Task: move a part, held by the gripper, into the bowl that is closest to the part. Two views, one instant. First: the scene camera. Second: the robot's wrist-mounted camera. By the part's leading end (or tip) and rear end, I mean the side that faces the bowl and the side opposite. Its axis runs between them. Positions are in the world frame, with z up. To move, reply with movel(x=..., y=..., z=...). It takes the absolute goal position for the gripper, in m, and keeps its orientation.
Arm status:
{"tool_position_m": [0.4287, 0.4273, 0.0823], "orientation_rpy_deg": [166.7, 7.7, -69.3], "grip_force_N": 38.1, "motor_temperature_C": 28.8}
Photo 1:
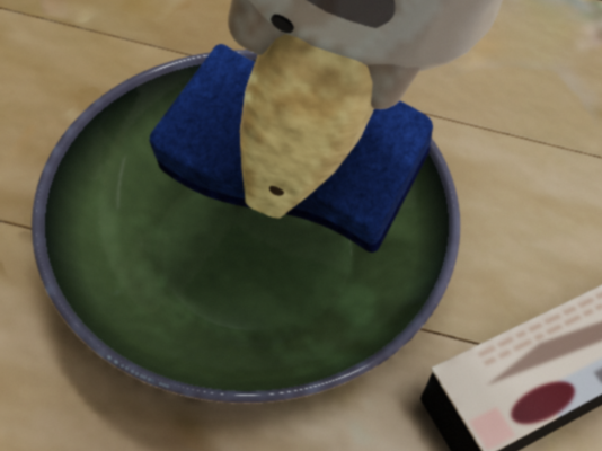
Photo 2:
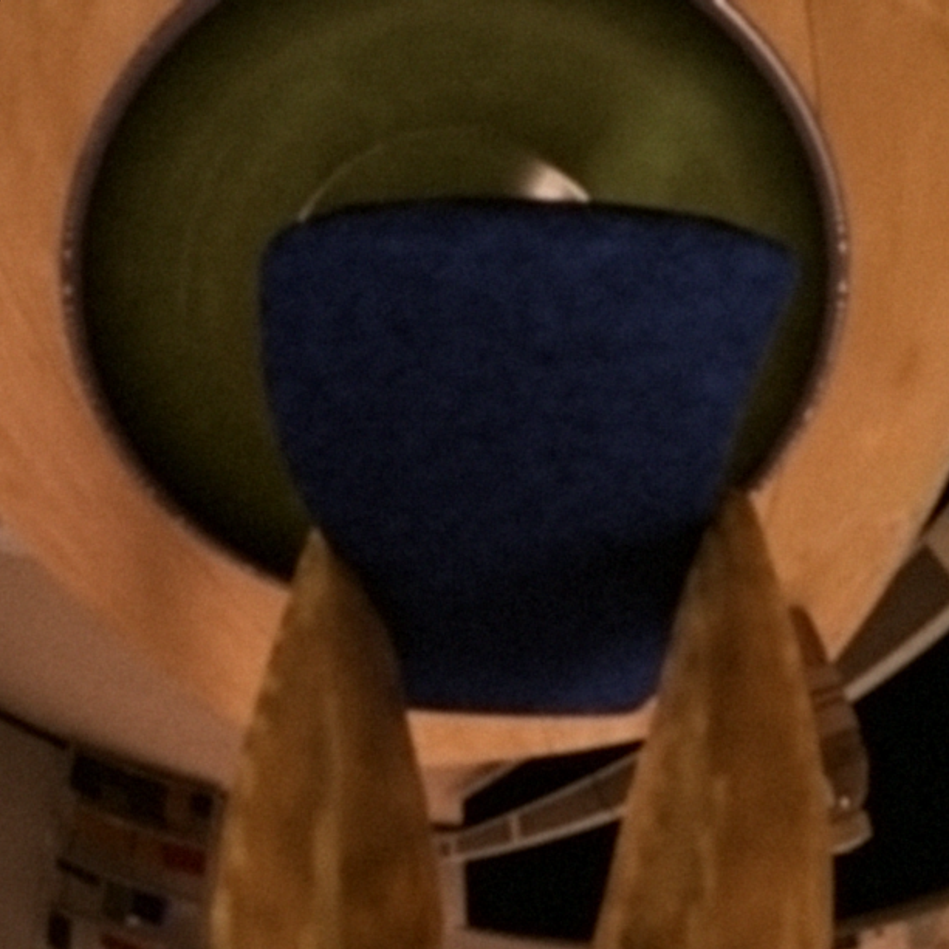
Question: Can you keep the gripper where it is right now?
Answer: movel(x=0.4287, y=0.4273, z=0.0823)

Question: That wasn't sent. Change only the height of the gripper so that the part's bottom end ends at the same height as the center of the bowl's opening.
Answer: movel(x=0.4287, y=0.4273, z=0.0565)
